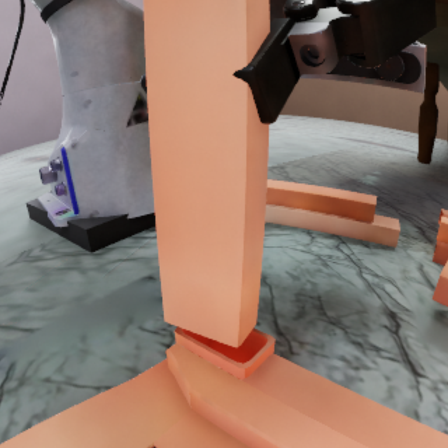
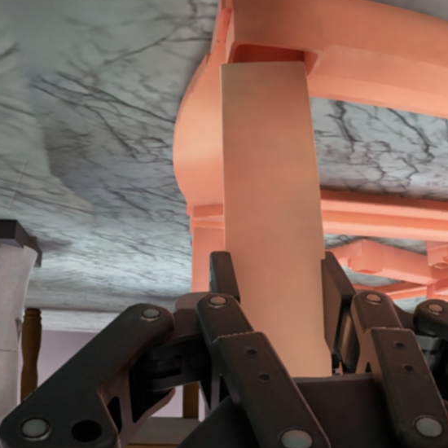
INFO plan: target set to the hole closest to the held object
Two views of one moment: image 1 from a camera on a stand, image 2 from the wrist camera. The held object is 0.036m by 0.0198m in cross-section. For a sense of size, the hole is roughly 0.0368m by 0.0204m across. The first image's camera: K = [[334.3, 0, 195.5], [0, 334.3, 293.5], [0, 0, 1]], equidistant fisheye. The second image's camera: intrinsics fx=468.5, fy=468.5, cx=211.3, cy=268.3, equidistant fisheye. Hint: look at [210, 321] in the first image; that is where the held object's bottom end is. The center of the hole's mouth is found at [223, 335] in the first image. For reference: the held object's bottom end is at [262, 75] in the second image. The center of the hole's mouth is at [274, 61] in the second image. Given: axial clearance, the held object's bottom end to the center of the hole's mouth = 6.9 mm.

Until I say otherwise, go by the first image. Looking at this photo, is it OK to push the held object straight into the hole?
Not yet. Tilt the held object's tail end 2 degrees left, pivoting on its leading end. Turn it 11 degrees clockwise, as seen from its tail end. Shift the held object 6 mm right and 1 mm to the near side. Then slide it straight in.

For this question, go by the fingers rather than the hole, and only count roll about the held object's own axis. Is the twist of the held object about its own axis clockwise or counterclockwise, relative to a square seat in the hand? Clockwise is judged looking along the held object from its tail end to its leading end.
counterclockwise
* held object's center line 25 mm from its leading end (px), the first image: [210, 270]
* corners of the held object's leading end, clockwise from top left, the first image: [163, 320], [187, 298], [258, 321], [238, 348]
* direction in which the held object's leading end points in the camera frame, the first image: [0.02, 0.84, 0.54]
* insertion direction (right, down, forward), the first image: [0.06, 0.84, 0.55]
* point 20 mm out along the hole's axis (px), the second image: [276, 98]
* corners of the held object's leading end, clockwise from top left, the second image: [219, 63], [305, 61], [301, 87], [222, 90]
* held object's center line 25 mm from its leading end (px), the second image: [266, 123]
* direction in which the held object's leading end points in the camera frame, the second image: [-0.01, -0.97, 0.23]
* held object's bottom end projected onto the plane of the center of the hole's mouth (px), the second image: [261, 63]
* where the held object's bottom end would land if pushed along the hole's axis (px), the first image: [211, 333]

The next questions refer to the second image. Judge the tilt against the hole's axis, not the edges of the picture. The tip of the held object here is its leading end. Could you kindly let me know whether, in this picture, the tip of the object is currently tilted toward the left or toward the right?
The tip is tilted toward the left.

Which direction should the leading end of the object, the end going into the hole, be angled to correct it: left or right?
right
